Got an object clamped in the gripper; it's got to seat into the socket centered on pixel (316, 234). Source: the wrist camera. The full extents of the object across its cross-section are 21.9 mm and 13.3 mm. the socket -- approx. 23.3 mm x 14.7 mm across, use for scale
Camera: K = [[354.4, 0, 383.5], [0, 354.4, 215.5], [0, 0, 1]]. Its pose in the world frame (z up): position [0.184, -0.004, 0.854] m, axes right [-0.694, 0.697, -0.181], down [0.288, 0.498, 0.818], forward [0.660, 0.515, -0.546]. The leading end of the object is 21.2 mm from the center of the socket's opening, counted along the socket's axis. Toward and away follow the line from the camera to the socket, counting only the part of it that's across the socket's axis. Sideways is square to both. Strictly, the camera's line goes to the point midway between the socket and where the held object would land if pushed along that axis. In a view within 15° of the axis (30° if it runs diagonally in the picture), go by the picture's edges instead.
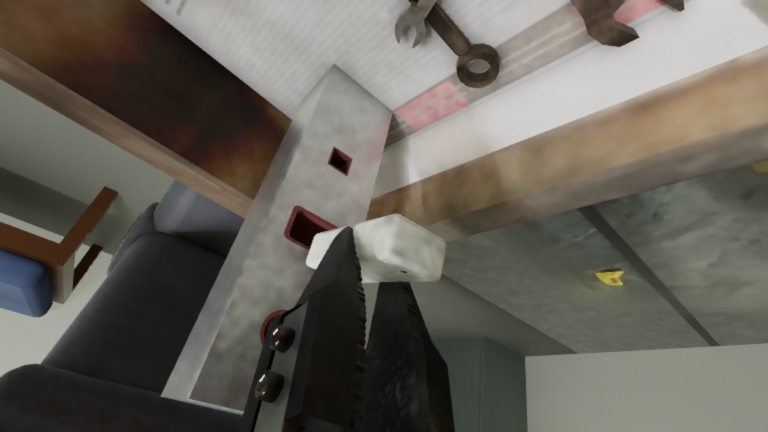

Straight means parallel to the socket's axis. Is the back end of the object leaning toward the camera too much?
Yes
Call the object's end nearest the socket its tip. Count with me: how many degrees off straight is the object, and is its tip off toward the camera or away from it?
7 degrees, away from the camera.
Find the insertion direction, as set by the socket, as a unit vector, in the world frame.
[1.00, 0.08, 0.00]
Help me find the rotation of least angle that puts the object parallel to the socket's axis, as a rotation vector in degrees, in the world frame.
[1, -10, 2]
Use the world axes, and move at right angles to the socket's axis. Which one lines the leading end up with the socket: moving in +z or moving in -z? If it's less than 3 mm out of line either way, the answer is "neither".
-z
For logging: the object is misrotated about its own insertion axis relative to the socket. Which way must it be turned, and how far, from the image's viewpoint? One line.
clockwise 4 degrees
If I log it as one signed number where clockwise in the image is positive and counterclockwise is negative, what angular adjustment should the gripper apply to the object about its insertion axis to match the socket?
4°
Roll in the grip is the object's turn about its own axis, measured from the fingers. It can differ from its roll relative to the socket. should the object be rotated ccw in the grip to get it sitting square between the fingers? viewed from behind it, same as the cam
no
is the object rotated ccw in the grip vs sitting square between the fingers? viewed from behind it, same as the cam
yes
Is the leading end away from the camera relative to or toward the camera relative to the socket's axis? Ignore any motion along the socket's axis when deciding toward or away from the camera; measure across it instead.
toward
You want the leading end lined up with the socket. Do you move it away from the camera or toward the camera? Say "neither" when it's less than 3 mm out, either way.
away
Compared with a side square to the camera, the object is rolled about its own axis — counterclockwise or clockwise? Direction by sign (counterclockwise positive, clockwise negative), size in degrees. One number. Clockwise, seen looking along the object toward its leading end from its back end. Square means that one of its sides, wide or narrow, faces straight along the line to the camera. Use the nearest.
-27
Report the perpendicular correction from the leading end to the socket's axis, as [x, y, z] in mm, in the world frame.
[0.1, -1.1, -17.8]
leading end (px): [333, 258]
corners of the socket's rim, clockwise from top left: [298, 208], [341, 232], [333, 259], [287, 236]
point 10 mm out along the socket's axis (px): [327, 227]
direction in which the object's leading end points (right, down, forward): [-0.62, 0.16, 0.77]
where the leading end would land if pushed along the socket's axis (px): [306, 271]
